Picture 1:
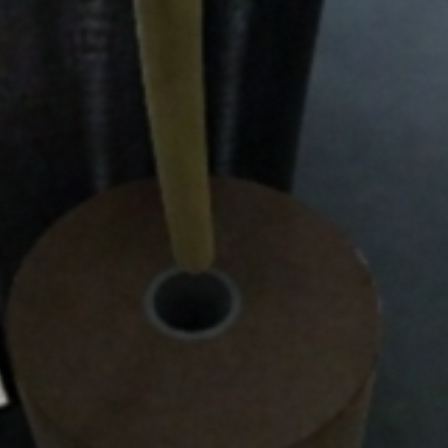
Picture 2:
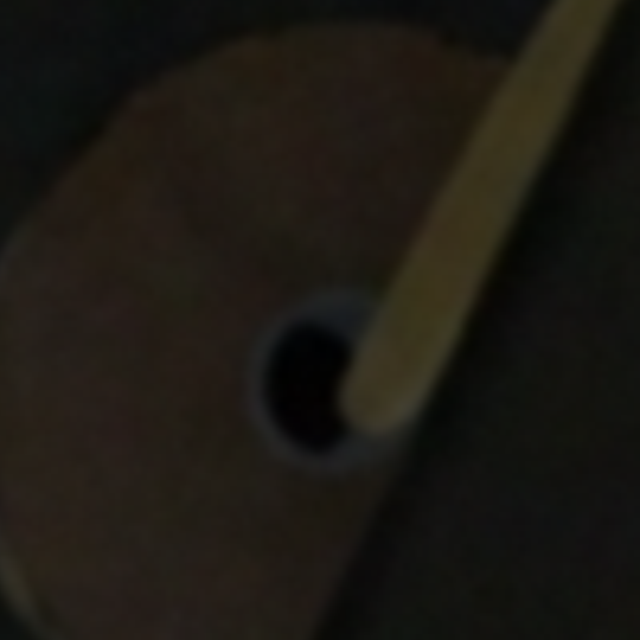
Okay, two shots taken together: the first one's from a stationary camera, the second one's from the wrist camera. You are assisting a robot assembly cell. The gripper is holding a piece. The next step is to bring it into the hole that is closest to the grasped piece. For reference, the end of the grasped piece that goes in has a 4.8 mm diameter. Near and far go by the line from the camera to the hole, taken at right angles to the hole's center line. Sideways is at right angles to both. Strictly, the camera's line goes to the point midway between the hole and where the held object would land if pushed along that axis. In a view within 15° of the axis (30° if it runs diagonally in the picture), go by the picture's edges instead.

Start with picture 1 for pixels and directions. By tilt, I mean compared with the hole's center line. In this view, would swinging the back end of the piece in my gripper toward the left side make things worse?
Yes

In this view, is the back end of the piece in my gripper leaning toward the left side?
Yes

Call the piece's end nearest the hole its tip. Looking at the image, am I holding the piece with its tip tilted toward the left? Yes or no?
No

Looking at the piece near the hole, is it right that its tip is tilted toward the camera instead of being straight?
No

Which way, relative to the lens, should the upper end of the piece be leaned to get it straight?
Away from the lens

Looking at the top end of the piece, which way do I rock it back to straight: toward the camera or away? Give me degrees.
Away from the camera, 2°

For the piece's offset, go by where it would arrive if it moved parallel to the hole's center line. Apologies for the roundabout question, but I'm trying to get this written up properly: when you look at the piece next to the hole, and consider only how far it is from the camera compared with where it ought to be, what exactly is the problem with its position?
It's too far from the camera
